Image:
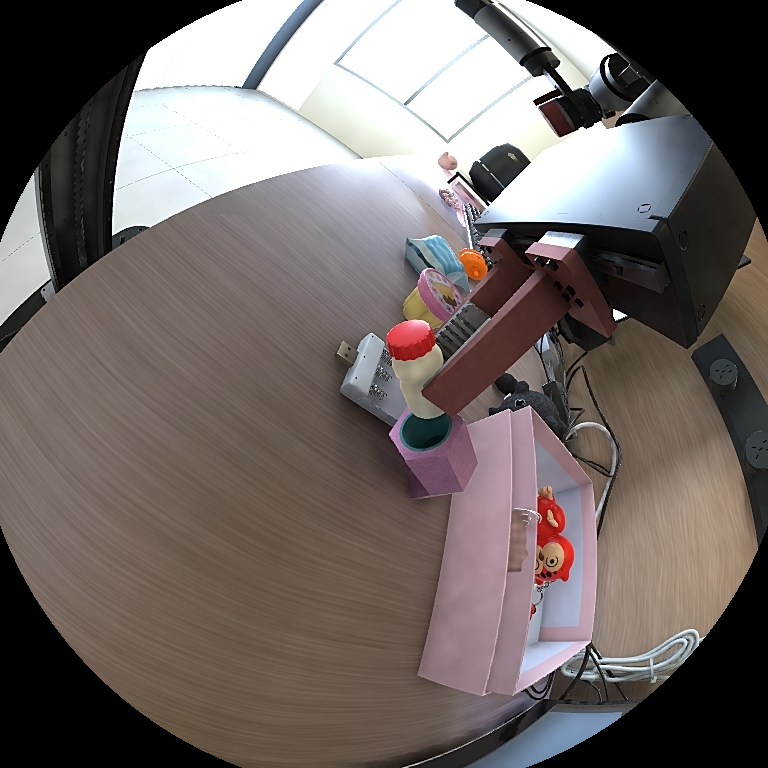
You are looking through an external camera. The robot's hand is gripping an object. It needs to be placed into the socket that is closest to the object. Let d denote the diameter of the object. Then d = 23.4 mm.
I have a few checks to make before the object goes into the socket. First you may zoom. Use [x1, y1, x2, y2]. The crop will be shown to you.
[320, 280, 530, 490]
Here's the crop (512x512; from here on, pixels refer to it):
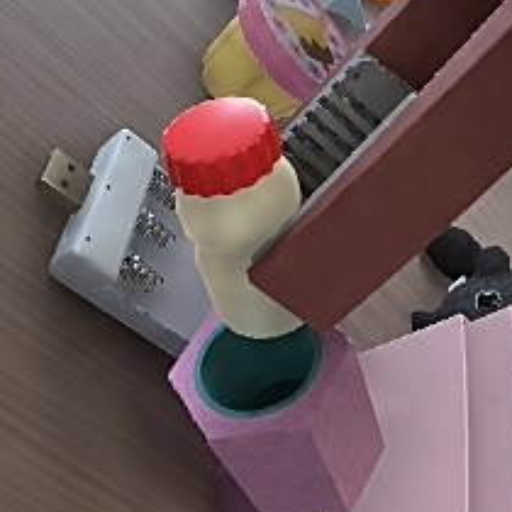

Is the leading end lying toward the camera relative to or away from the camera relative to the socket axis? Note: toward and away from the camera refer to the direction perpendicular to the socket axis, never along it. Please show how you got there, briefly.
Leading end at (270, 299), socket at (256, 360)
Gap along the axis ≈ 3.9 mm
Pushed straight in, it lands at (275, 310)
Its miss has a component of 36.4 px away from the camera
Scale that way ≈ 3.65 px/mm
Offset = 36.4 / 3.65 = 10.0 mm
So: Away

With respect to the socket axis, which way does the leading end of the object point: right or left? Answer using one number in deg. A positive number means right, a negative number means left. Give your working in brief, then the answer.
Leading end at (270, 299)
30 mm back along its center line: (235, 191)
If it were straight, that would be at (223, 196)
The difference has a component of 13.4 px right
At about 5.52 px/mm, that's 13.4 / 5.52 = 2.4 mm
Its tail end leans asin(2.4 / 30) = 5° that way, so its leading end points left
So: -5
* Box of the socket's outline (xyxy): [200, 312, 314, 411]
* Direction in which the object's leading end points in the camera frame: [0.32, 0.69, 0.65]
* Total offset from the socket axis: 12.9 mm
